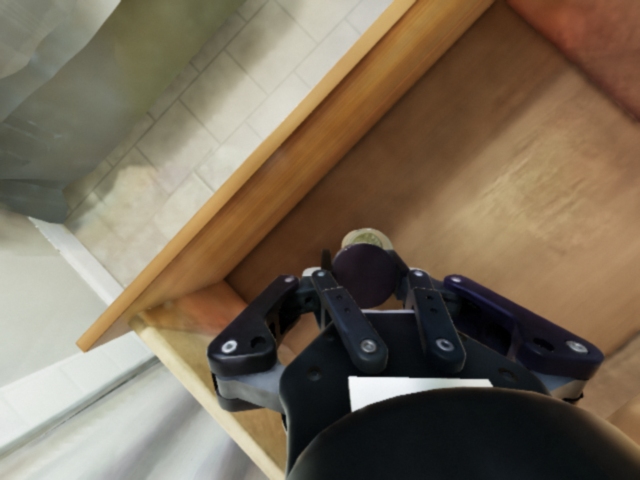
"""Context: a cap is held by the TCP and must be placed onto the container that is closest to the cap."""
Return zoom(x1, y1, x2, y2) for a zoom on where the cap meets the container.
zoom(280, 210, 410, 340)
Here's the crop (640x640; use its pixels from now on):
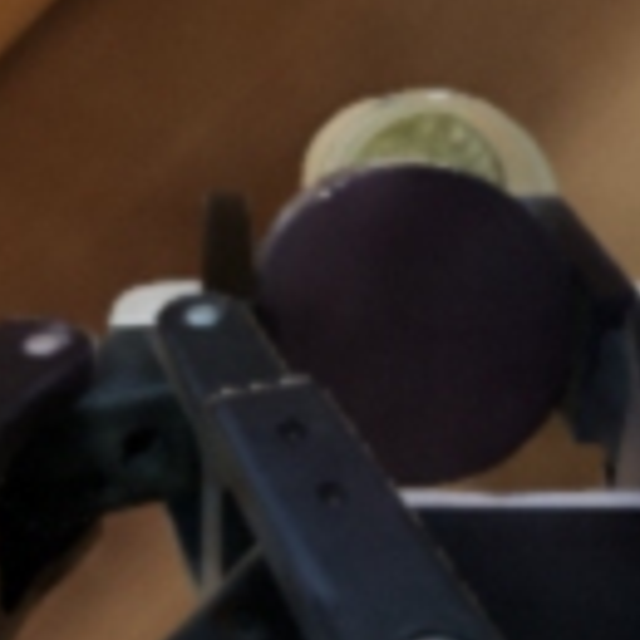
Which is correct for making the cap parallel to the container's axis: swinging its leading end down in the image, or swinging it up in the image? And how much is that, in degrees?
Down, 2°
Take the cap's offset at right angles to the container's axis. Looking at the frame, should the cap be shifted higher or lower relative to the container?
Higher
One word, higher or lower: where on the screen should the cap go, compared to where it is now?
higher
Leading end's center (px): (397, 309)
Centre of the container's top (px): (440, 212)
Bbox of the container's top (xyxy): [323, 96, 559, 328]
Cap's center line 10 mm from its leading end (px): (411, 325)
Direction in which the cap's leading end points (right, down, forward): [0.01, -0.05, 1.00]
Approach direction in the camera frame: [0.08, -0.02, 1.00]
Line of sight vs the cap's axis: 16°
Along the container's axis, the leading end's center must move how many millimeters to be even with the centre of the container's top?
Hard to tell from nearly end-on: about 12 to 31 mm. A look from the side would help.
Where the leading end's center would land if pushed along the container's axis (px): (382, 283)
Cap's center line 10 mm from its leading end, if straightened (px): (405, 322)
